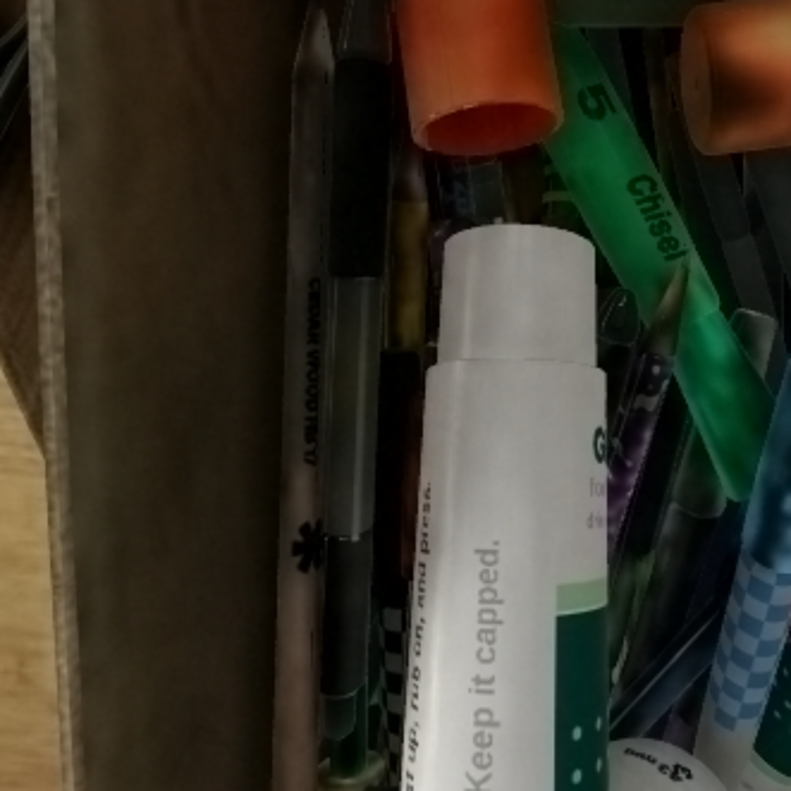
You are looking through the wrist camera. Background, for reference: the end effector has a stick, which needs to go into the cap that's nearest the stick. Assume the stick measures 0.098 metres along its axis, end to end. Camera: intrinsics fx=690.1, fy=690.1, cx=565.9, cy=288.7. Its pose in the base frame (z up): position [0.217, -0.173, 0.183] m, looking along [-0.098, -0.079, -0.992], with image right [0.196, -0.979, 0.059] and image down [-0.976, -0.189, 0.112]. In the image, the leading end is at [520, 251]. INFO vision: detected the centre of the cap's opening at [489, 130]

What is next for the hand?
Tilt the stick's rear end 9.8° right and 9.4° farther from the camera, pivoting on its leading end. Move the stick 2 mm left and 10 mm farther from the camera. Then slide it straight in.
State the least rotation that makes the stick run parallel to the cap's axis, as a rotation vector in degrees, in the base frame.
[5, -8, 9]
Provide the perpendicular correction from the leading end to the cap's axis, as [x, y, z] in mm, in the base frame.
[-2.9, 1.4, -9.7]
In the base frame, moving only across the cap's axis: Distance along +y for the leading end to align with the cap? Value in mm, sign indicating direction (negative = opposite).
1
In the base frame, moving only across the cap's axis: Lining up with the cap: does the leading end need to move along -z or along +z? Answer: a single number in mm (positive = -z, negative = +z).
10
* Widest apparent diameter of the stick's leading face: 151 px
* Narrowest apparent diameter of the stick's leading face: 49 px
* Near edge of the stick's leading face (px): [519, 224]
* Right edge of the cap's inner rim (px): [557, 121]
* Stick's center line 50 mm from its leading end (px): [511, 597]
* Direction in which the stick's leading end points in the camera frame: [0.01, -0.96, 0.27]
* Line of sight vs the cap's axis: 70.4°
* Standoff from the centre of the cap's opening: 23 mm
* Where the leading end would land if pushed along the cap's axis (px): [498, 107]
